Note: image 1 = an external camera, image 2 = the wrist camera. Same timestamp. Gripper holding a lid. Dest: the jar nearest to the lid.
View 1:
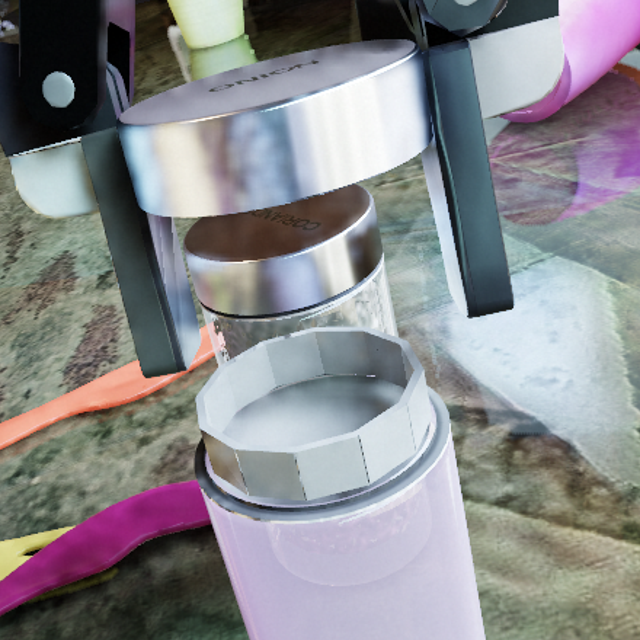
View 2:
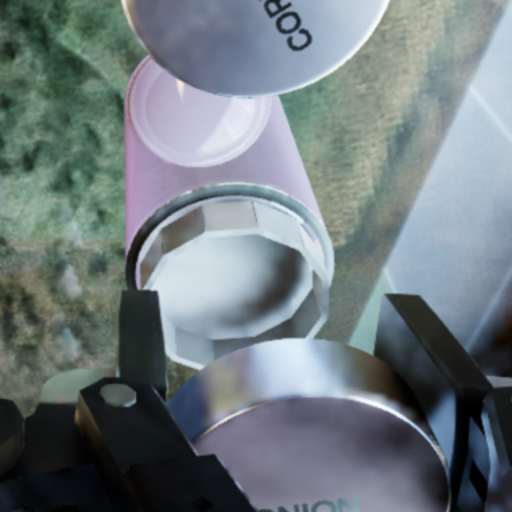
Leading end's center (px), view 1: (282, 165)
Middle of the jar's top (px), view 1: (305, 383)
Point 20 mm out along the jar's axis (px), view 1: (278, 274)
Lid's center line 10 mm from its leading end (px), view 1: (267, 97)
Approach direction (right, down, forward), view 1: [0.26, 0.84, 0.47]
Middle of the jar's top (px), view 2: (235, 305)
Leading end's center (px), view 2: (288, 448)
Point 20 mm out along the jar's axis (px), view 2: (248, 379)
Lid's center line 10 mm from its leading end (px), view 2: (300, 497)
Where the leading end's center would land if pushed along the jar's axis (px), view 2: (257, 301)
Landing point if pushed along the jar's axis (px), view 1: (330, 374)

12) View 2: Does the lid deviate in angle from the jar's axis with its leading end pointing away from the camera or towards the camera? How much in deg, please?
Away, 5°

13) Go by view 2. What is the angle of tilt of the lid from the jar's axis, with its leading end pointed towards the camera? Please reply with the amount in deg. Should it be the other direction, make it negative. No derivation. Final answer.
-5

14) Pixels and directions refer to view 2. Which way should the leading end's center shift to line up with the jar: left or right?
Left

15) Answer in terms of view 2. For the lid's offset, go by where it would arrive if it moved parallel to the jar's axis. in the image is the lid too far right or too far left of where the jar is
too far right
